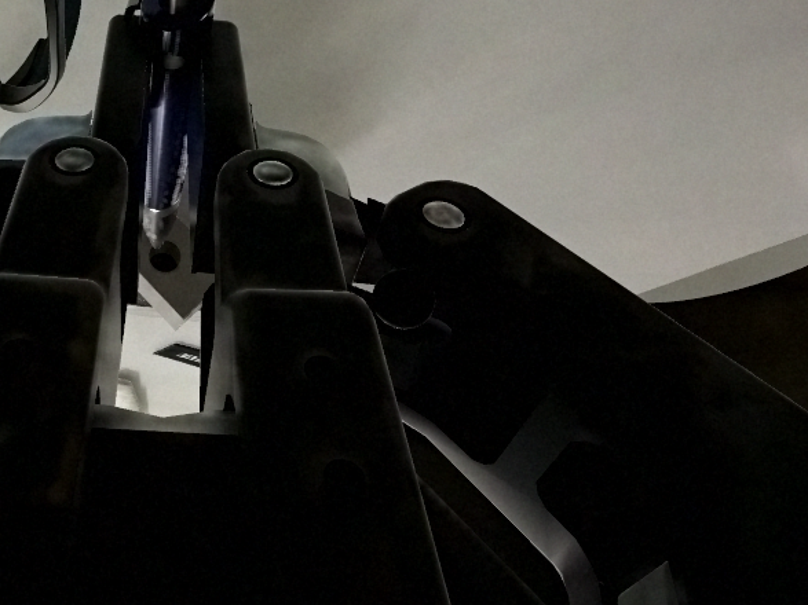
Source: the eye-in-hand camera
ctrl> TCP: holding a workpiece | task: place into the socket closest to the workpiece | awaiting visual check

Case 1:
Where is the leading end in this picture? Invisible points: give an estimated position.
[156, 246]
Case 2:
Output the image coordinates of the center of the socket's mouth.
[165, 256]
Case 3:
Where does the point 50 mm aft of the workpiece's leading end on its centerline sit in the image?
[160, 195]
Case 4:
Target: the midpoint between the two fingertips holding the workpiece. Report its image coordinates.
[172, 71]
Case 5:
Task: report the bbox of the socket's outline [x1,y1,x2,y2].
[149, 240, 181, 272]
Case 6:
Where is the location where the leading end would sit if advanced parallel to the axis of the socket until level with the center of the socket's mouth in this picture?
[154, 255]
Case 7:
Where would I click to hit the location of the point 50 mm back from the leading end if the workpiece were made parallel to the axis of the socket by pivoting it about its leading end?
[162, 206]
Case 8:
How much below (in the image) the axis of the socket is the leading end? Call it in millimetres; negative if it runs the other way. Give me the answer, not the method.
-0.3
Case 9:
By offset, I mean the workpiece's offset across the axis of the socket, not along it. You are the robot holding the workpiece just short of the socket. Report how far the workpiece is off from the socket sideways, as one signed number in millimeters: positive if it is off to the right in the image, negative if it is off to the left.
-3.7 mm
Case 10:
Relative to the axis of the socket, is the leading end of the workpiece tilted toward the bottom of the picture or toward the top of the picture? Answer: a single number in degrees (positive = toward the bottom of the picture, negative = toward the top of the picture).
3
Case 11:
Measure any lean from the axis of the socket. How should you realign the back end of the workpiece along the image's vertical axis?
Tilt it down
